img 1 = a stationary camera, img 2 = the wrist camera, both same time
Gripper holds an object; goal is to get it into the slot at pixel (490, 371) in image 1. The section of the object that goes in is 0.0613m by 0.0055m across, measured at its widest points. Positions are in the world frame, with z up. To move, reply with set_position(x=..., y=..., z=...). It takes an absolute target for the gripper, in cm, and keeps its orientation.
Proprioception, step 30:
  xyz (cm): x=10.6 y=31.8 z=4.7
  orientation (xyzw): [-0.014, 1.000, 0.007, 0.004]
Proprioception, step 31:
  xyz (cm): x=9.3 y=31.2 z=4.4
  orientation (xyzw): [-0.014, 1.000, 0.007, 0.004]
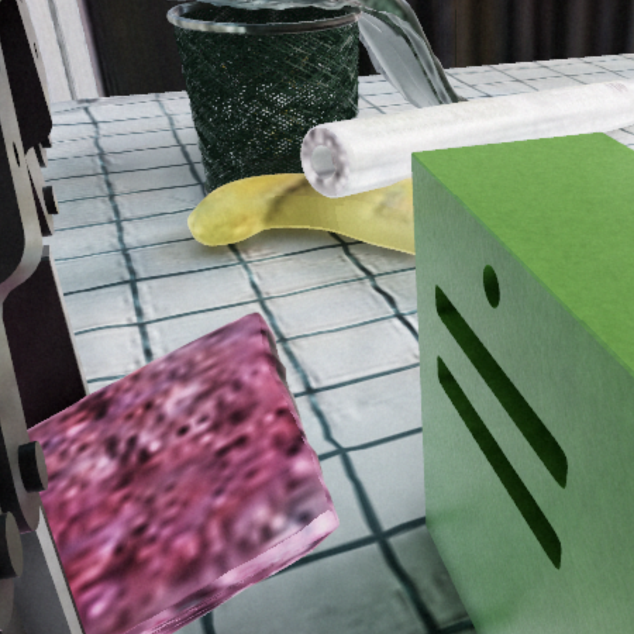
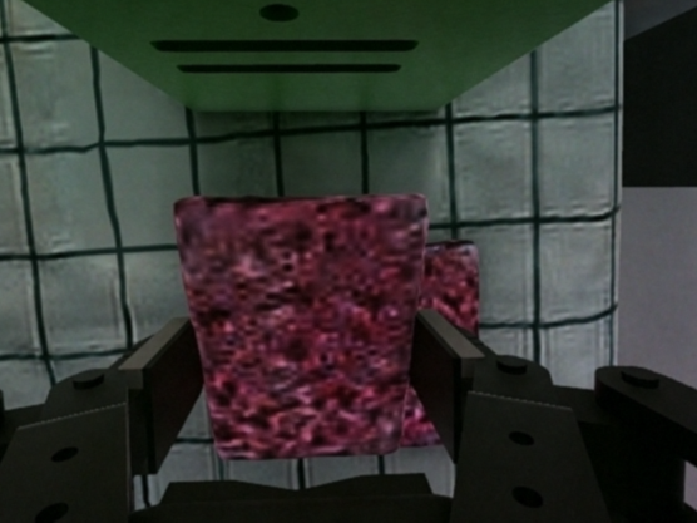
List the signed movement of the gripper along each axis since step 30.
x=-1.3 y=-0.6 z=-0.3
